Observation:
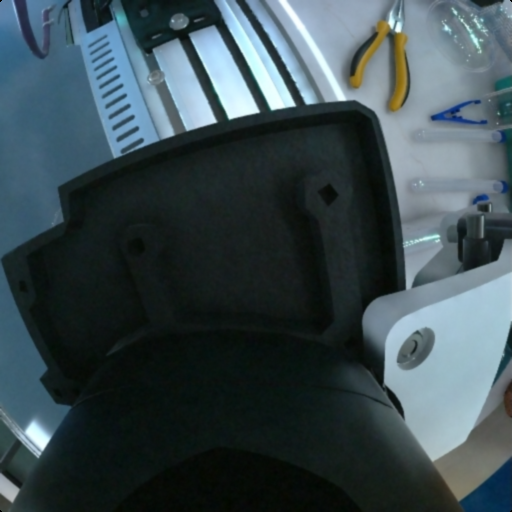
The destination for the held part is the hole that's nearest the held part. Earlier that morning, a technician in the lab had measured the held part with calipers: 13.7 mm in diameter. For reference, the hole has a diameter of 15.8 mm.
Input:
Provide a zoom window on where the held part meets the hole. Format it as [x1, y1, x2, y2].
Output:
[400, 180, 500, 280]
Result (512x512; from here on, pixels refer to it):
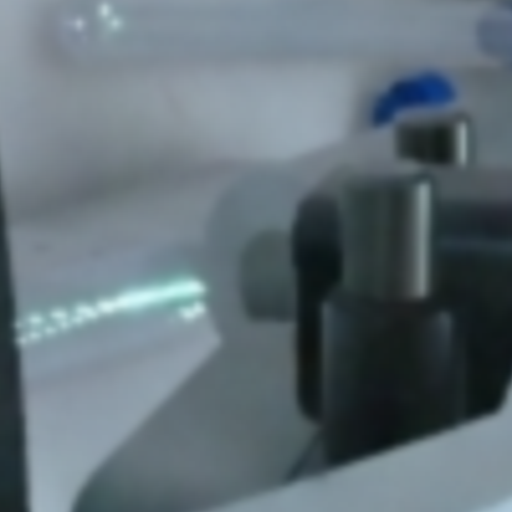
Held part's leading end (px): (169, 289)
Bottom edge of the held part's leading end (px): (186, 347)
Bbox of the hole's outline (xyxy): [238, 228, 328, 355]
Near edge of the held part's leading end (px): (201, 275)
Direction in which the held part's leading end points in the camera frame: [0.97, -0.23, -0.07]
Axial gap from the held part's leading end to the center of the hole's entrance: 19.8 mm
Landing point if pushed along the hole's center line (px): (271, 249)
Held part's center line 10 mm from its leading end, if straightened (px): (110, 312)

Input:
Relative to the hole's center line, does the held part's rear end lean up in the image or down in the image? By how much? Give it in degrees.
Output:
4° up

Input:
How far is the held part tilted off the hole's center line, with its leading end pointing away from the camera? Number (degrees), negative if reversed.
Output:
-5

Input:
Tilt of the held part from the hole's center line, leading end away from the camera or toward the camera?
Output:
Toward
